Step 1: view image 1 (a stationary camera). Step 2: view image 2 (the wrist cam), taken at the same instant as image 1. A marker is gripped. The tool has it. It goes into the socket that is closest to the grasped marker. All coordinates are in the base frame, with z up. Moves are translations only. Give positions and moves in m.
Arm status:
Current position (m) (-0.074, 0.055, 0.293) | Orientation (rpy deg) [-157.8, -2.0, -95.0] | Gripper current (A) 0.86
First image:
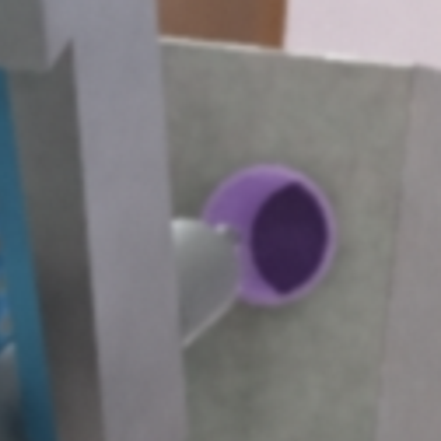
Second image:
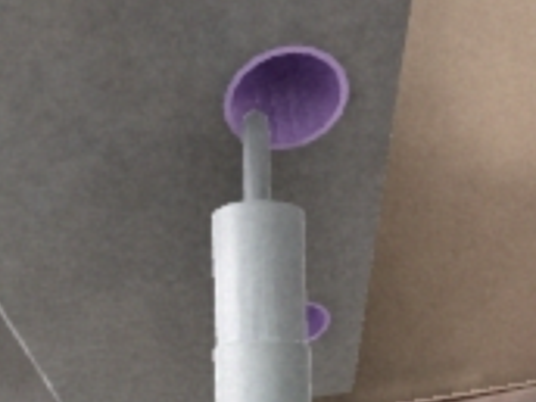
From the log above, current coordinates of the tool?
(-0.074, 0.055, 0.293)

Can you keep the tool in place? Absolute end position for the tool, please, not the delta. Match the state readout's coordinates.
(-0.074, 0.055, 0.293)
